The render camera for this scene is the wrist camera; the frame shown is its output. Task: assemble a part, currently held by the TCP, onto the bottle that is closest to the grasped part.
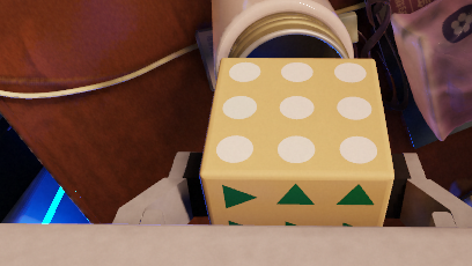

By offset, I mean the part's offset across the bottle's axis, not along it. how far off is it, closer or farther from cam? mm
farther, 4.3 mm
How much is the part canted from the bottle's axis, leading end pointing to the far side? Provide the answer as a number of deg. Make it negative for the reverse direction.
-9
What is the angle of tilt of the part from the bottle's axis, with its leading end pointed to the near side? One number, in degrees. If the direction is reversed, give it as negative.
9
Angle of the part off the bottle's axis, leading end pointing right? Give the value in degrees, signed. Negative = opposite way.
12
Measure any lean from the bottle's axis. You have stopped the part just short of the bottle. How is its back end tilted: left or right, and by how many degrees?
Left, 12°
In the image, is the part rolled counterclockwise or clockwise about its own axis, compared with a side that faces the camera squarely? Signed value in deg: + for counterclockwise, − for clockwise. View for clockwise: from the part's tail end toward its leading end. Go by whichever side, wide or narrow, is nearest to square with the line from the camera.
0
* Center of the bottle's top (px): (292, 90)
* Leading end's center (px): (296, 113)
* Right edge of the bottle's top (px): (353, 71)
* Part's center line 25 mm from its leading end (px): (296, 158)
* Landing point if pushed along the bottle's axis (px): (292, 100)
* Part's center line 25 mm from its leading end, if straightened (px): (307, 147)
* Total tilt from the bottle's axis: 15°
